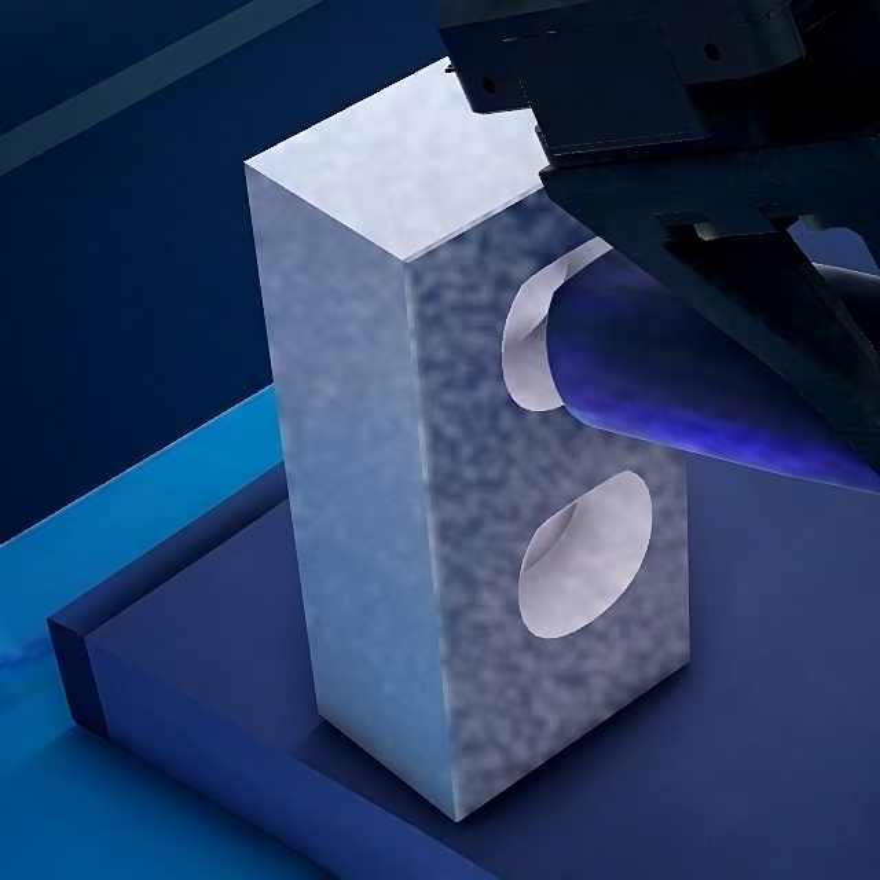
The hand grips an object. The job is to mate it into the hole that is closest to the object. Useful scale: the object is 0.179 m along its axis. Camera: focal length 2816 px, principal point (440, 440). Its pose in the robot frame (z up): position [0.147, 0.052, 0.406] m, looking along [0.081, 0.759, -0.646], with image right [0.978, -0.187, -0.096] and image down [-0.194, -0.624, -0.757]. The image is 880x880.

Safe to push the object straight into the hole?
Not yet. Swing the object's back end 14° down in the image and 10° away from the camera, pivoting on its leading end. Move the object 2 mm down in the image and 2 mm toward the camera. Then slide it straight in.
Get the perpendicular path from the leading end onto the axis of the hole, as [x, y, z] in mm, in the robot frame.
[-2.6, -1.5, 0.5]
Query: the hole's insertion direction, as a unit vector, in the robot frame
[-0.51, 0.86, 0.00]
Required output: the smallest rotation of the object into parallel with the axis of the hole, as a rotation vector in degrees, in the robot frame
[14, 8, -4]
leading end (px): (612, 329)
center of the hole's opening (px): (574, 319)
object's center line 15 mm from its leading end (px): (676, 342)
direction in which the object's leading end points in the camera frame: [-0.66, -0.18, 0.73]
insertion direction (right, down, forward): [-0.66, -0.44, 0.61]
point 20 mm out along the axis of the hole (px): (657, 369)
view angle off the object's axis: 46°
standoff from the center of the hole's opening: 6 mm
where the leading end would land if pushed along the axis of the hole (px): (587, 314)
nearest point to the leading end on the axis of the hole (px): (599, 334)
